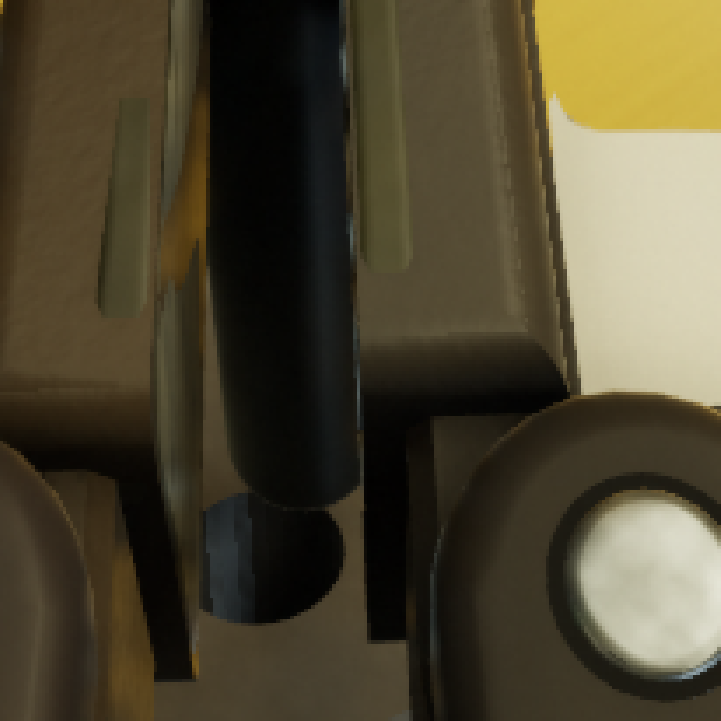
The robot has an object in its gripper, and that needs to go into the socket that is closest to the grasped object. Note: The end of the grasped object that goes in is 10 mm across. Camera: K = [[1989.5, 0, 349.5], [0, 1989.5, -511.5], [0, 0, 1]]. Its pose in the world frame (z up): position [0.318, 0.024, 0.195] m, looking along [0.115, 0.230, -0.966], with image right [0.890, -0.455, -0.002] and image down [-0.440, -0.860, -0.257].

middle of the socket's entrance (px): (260, 554)
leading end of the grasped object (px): (305, 451)
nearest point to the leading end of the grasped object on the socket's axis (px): (255, 474)
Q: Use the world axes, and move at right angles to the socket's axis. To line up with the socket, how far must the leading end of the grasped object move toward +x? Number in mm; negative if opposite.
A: -3.3
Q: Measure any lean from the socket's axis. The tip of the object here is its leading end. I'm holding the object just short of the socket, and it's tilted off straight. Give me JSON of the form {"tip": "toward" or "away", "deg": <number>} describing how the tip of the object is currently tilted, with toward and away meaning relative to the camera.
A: {"tip": "away", "deg": 20}
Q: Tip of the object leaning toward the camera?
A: No
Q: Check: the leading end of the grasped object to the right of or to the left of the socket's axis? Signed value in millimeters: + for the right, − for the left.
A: 3.3
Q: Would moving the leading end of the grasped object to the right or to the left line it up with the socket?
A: left
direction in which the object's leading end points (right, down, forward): [0.02, 0.80, 0.60]
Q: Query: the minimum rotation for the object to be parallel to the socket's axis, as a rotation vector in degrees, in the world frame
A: [-19, 8, 1]
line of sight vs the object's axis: 27°
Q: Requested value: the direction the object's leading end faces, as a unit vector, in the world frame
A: [-0.27, -0.56, -0.79]
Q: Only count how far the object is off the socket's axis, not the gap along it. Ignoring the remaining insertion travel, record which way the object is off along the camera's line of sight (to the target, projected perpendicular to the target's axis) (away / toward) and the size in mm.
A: Away, 1.6 mm
